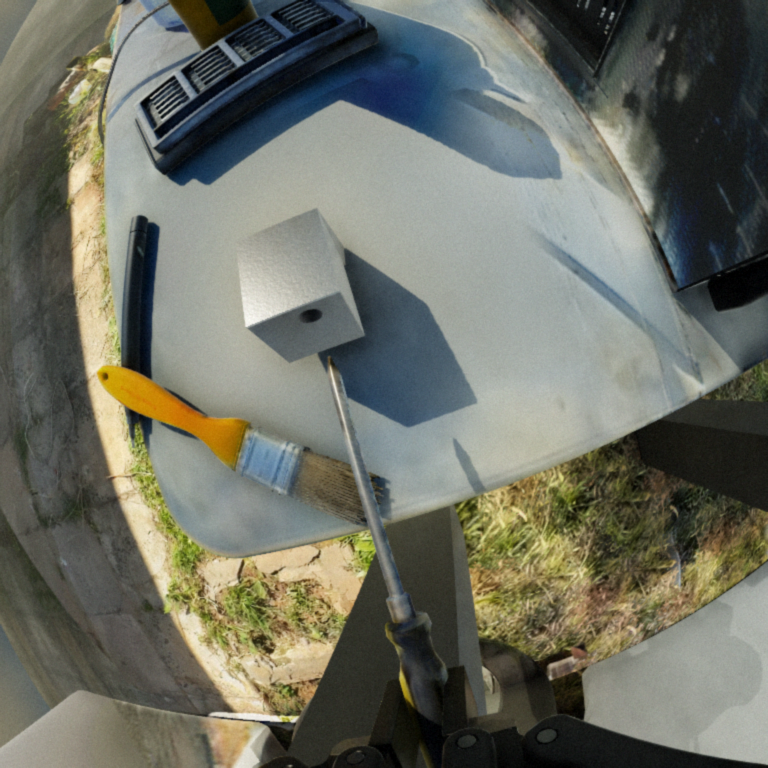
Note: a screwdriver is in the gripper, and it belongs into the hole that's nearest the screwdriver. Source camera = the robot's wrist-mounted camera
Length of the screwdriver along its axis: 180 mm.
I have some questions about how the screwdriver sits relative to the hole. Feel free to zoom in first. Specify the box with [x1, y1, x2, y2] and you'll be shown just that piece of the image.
[240, 280, 420, 460]
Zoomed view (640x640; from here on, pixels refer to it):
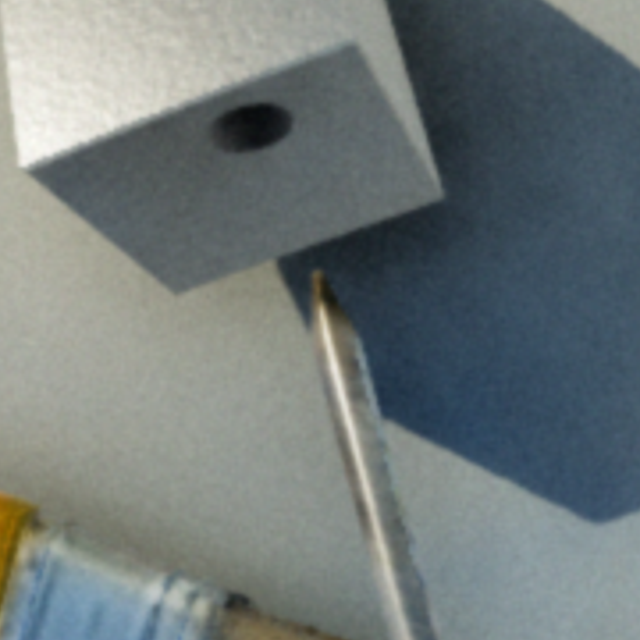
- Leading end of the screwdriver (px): [317, 272]
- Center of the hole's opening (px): [250, 128]
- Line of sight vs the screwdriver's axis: 66.6°
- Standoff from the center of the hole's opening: 0.0163 m
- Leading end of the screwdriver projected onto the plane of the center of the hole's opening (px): [282, 135]
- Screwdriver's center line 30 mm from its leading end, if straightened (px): [394, 559]
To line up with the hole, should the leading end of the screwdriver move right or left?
Left
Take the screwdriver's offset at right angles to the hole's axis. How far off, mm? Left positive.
-3.1 mm
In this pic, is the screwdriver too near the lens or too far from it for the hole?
Too far
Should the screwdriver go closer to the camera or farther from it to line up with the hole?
Closer
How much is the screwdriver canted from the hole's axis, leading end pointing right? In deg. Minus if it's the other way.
+0.5
